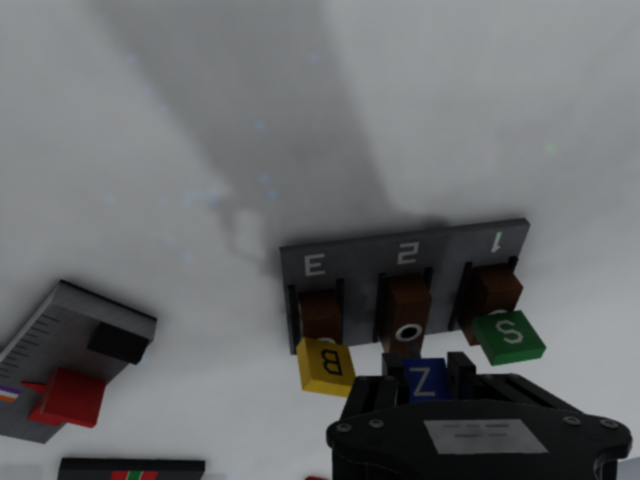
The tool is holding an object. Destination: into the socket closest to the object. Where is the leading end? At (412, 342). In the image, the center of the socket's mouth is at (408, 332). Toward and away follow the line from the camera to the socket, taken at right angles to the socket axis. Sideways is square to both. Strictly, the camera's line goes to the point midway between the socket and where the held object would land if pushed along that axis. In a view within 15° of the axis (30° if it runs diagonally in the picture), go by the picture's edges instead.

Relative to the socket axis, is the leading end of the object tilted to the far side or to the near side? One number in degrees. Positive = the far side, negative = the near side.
-2

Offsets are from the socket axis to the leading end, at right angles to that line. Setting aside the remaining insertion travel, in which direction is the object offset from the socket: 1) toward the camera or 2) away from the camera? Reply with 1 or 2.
2

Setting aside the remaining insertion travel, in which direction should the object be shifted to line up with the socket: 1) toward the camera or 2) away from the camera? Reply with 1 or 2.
1

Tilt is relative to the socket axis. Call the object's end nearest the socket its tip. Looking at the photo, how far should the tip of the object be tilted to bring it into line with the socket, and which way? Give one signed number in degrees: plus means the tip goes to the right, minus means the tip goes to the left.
-10°

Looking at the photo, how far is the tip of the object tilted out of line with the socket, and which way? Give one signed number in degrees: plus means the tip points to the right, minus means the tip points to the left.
10°
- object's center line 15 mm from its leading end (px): (417, 370)
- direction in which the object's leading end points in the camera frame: [-0.01, -0.71, 0.71]
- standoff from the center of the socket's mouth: 5 mm
